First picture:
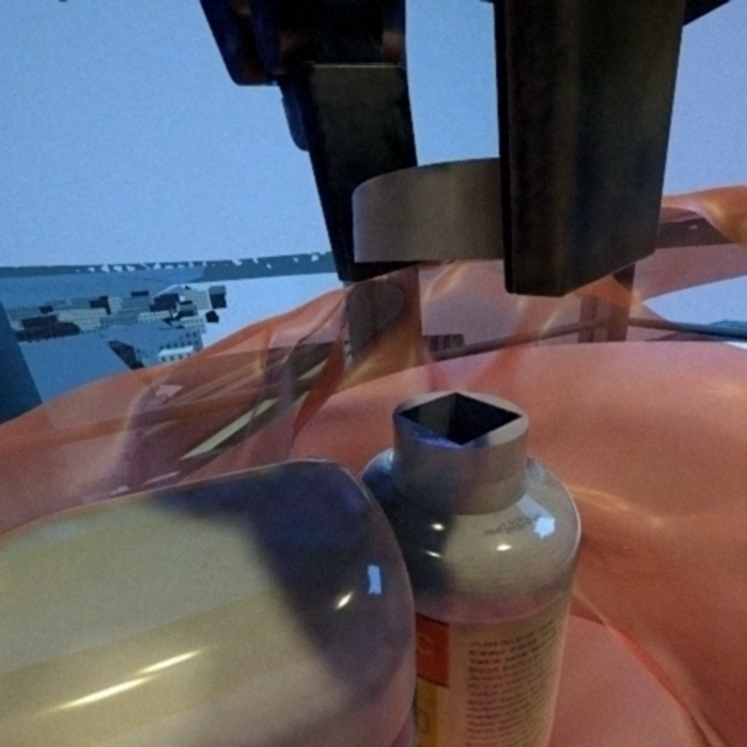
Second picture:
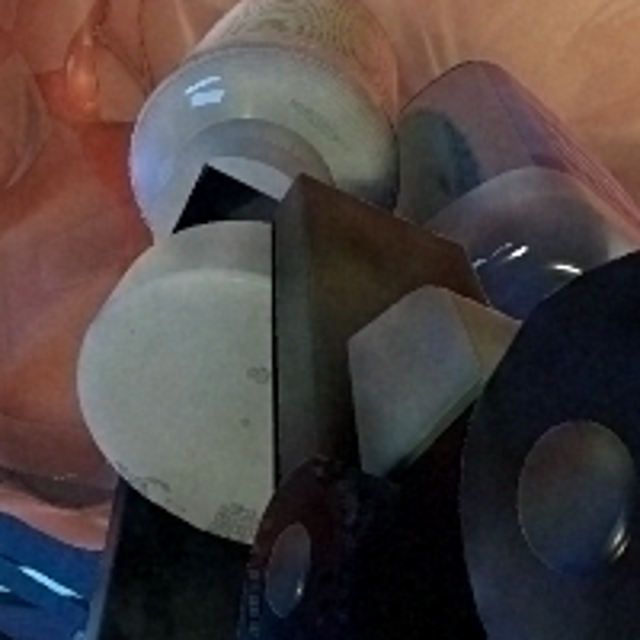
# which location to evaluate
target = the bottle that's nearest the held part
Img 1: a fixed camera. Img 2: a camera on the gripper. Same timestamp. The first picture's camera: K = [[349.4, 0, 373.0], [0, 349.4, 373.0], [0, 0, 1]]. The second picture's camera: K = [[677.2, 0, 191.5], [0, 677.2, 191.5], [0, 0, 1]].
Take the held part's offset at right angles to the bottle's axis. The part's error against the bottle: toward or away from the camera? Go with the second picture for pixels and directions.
Toward
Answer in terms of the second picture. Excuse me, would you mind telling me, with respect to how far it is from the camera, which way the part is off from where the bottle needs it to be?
Too near the camera
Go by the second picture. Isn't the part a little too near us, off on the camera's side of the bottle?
Yes
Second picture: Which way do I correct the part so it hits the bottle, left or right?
left
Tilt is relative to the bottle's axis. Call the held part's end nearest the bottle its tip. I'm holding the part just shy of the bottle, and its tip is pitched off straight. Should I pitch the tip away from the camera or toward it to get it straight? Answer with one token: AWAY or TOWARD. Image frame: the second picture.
TOWARD
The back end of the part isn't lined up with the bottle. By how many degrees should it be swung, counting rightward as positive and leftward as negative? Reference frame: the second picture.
+2°
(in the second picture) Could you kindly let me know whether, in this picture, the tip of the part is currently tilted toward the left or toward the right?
The tip is tilted toward the right.
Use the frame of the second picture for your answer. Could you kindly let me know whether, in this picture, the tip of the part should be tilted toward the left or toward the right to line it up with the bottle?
The tip should be tilted toward the left.
